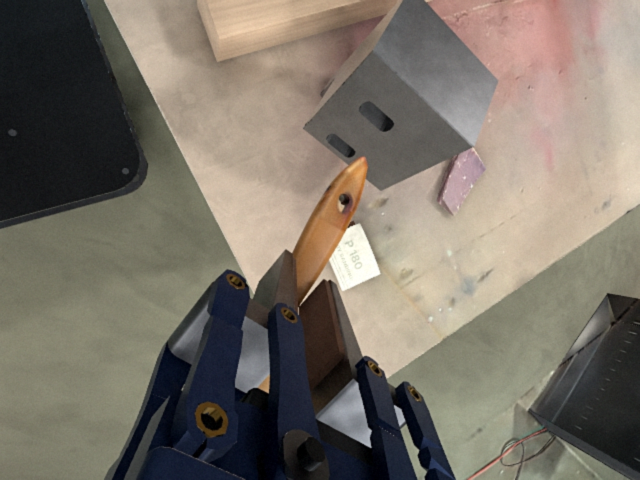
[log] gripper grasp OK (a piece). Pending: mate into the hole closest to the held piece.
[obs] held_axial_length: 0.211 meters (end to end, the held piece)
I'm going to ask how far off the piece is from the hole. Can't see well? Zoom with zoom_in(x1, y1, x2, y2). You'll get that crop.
zoom_in(240, 50, 480, 290)
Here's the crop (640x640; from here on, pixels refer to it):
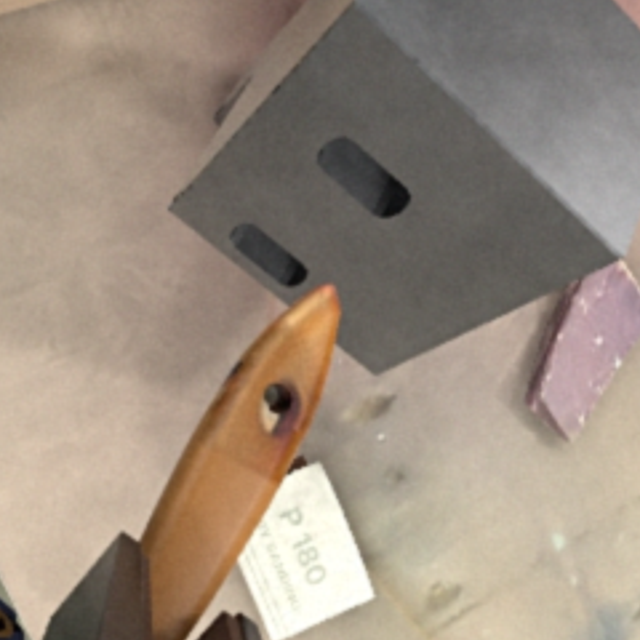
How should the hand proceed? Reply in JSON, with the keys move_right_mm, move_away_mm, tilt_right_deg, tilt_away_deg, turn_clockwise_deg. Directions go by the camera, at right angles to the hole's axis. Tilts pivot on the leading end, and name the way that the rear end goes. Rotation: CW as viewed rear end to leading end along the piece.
{"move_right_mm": -4.7, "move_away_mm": 1.9, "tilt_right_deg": 1, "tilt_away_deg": -1, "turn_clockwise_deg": 0}
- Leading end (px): [330, 287]
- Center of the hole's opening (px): [363, 179]
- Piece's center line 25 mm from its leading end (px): [281, 377]
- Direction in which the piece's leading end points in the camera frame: [0.45, -0.83, 0.35]
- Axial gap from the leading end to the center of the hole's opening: 32 mm
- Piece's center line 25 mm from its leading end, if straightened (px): [283, 377]
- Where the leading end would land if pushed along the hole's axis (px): [384, 183]
